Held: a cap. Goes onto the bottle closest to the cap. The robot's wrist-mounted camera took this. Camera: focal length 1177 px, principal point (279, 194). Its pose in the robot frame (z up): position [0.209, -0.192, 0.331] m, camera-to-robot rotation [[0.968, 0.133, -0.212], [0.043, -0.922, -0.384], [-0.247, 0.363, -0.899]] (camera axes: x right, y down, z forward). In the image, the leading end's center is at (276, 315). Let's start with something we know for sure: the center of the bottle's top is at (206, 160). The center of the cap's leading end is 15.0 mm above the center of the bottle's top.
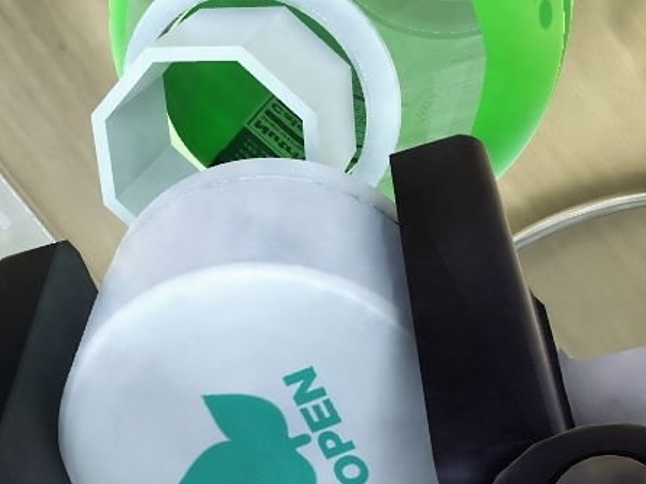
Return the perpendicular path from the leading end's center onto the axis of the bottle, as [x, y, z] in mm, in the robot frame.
[-11.3, 7.4, 0.0]
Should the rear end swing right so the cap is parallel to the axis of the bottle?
No
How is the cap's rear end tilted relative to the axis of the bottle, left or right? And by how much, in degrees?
Right, 12 deg
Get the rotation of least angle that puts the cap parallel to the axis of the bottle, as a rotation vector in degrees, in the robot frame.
[0, -12, 0]
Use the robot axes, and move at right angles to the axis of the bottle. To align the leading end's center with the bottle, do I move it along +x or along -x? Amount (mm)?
-x, 11 mm
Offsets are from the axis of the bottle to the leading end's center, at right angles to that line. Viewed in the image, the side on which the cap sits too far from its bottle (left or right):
Right
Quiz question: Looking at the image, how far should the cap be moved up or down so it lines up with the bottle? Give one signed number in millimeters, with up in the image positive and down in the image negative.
+8 mm
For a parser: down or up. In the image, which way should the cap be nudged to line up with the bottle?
up
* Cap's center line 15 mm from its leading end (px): (267, 411)
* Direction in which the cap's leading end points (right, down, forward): [0.04, -0.38, 0.92]
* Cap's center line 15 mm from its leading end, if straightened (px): (227, 406)
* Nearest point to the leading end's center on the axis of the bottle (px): (154, 219)
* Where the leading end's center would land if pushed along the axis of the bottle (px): (314, 246)
